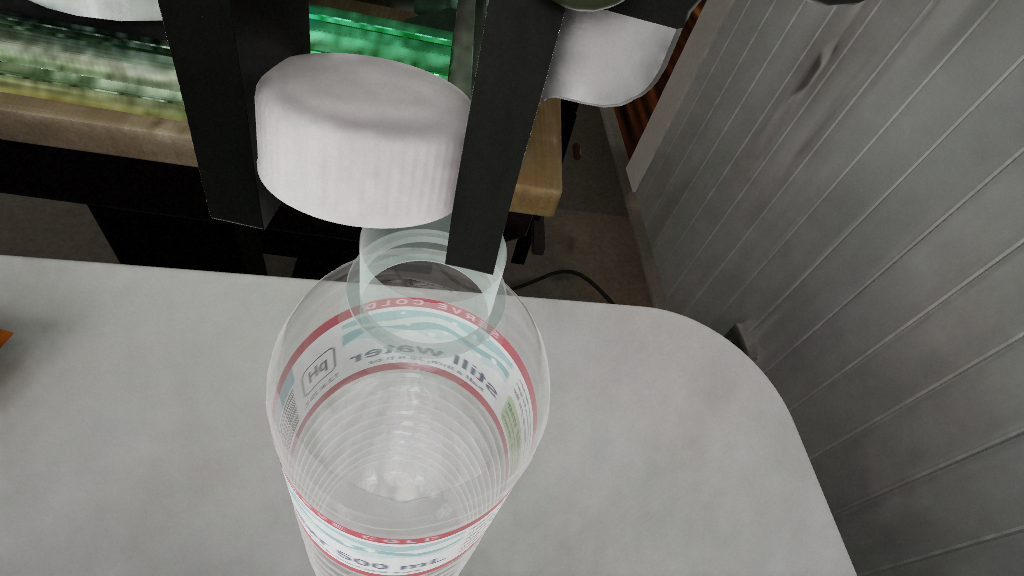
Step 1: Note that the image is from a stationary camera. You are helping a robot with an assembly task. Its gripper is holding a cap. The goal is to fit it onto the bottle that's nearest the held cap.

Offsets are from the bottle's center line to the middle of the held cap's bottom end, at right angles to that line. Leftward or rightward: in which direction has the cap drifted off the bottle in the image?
Leftward
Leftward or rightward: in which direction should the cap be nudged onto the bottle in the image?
Rightward
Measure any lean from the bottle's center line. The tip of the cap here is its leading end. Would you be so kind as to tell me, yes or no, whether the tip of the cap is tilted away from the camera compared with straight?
No
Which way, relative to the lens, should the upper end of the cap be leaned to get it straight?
Toward the lens
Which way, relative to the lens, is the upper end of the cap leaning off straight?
Away from the lens
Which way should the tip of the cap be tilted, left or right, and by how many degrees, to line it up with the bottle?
Right, 2 degrees
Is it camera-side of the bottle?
Yes.
